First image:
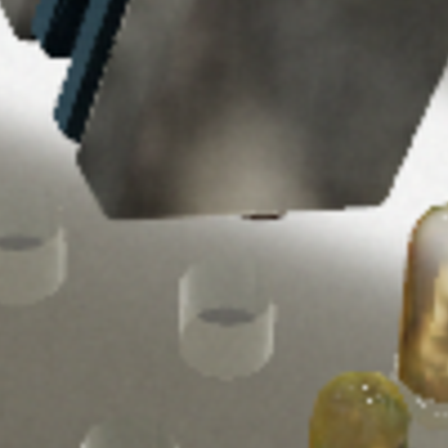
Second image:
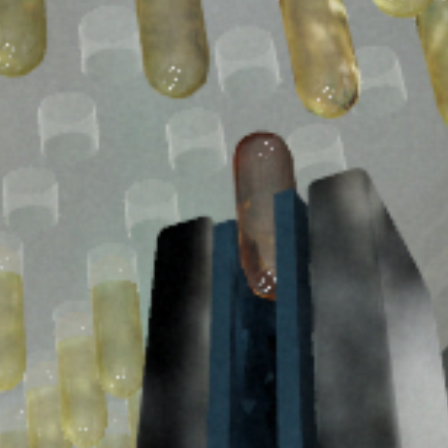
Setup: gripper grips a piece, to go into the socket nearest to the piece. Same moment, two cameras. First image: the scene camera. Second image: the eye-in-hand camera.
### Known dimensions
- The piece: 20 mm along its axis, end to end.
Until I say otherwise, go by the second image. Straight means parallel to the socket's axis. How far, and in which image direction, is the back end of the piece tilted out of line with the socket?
3° to the left
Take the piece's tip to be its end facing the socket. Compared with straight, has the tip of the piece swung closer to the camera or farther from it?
farther
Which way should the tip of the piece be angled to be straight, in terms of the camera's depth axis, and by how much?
Toward the camera, 8°
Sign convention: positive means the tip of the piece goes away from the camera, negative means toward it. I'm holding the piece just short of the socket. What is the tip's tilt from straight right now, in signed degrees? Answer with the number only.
8
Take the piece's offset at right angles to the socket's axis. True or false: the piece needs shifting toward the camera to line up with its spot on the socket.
False
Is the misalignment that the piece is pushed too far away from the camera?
No
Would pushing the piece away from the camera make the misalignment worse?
No
